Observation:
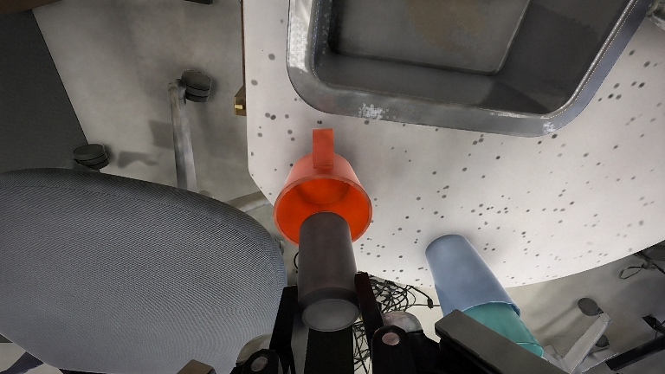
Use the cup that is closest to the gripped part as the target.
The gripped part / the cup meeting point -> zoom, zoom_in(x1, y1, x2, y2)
zoom_in(180, 124, 430, 374)
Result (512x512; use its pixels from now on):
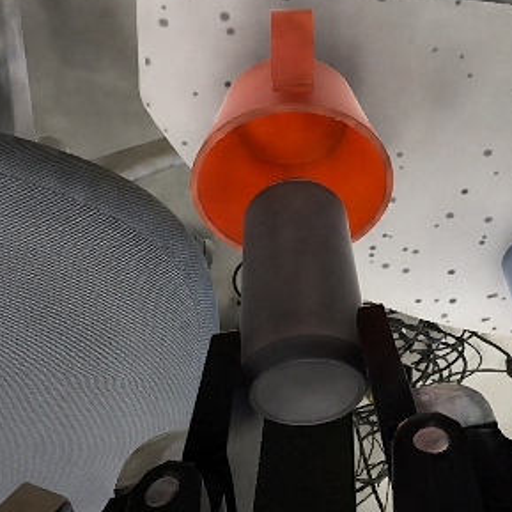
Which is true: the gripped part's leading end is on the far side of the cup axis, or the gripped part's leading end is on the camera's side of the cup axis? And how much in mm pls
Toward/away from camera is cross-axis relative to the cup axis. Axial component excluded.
0.1 mm to the far side
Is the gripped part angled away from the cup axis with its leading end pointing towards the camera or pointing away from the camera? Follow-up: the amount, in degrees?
0.8 degrees away
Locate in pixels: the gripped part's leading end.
[294, 210]
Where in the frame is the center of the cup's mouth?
[292, 190]
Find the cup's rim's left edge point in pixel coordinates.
[198, 194]
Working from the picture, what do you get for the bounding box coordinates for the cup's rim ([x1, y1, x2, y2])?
[197, 112, 385, 256]
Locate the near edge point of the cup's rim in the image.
[289, 112]
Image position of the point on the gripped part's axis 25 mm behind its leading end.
[299, 281]
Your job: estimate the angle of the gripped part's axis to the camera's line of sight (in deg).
42.1
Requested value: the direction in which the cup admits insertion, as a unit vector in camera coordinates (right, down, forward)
[-0.05, -0.57, 0.82]
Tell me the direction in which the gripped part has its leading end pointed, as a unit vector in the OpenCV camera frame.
[-0.07, -0.56, 0.83]
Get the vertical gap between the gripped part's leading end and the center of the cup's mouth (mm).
8.3
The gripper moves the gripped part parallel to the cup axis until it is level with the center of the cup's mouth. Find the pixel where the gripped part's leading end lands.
[293, 191]
